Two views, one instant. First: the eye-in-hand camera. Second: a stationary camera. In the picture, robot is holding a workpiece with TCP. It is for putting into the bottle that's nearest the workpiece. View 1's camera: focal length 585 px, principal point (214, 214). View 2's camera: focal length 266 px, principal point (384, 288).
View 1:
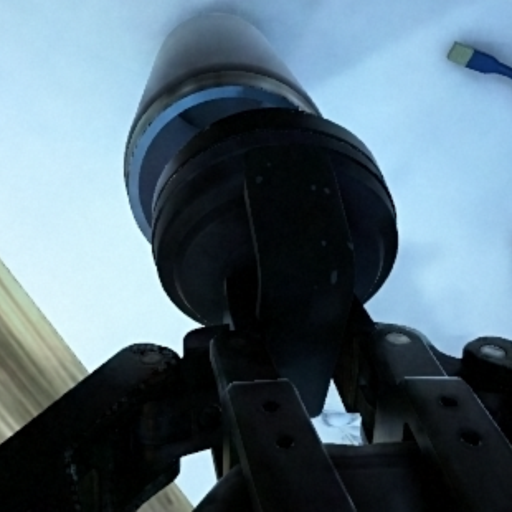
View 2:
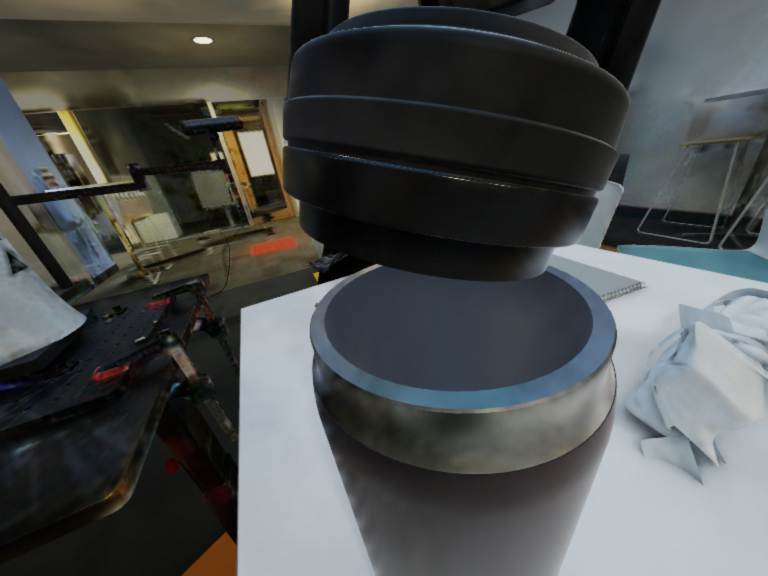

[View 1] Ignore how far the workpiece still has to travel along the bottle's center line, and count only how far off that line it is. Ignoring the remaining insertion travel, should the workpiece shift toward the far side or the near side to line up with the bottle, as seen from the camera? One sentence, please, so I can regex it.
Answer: It should shift toward the far side.
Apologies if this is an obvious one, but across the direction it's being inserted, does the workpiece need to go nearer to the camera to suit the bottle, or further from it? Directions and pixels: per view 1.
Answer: further
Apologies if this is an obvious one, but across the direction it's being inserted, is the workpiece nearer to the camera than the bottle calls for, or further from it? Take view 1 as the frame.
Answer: nearer
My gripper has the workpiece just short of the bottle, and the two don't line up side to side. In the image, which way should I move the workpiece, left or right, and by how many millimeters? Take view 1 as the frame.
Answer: Left, 11.2 mm
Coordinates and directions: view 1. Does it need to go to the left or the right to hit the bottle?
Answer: left
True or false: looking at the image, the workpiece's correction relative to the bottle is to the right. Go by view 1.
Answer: False
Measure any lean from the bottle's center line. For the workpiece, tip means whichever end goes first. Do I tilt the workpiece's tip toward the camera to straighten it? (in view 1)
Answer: No.
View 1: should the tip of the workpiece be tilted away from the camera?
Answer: yes
